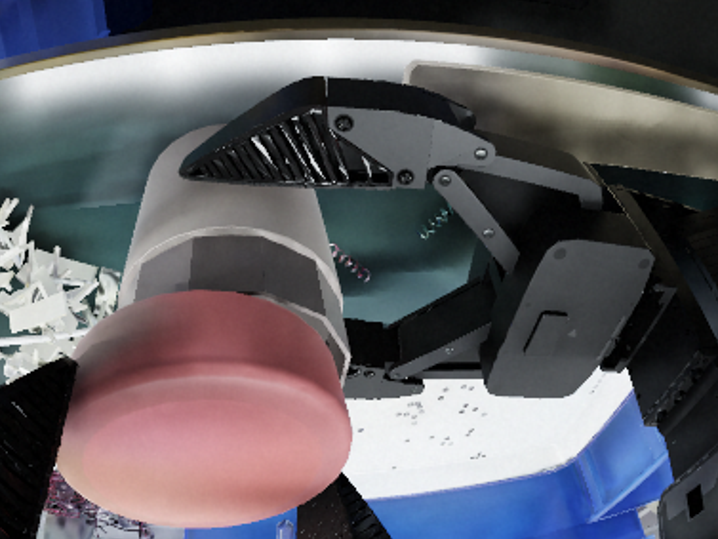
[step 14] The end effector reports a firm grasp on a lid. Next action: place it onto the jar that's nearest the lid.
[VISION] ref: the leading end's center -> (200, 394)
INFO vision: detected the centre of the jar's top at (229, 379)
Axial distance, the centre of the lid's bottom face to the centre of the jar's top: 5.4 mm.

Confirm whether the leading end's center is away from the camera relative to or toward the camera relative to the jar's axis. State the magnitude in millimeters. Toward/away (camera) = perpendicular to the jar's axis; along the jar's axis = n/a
Away, 1.0 mm

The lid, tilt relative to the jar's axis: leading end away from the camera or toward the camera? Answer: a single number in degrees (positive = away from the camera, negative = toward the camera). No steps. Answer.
4

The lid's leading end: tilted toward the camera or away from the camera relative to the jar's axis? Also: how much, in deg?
Away, 4°

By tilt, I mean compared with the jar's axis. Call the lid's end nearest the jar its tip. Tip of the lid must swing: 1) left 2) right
2

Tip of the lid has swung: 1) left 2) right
1

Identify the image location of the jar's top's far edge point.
(225, 439)

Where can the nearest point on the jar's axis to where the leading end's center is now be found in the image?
(229, 393)

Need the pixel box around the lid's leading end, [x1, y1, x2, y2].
[66, 287, 333, 464]

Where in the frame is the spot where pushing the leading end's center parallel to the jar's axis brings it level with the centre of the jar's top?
(201, 380)

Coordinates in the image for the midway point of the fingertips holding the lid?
(207, 387)

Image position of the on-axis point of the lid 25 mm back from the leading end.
(202, 467)

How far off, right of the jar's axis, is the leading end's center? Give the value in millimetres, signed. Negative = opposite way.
-8.4

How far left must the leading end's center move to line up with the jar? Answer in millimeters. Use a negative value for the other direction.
-8.4

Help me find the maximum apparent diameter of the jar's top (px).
240 px

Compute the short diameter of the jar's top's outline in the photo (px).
147 px
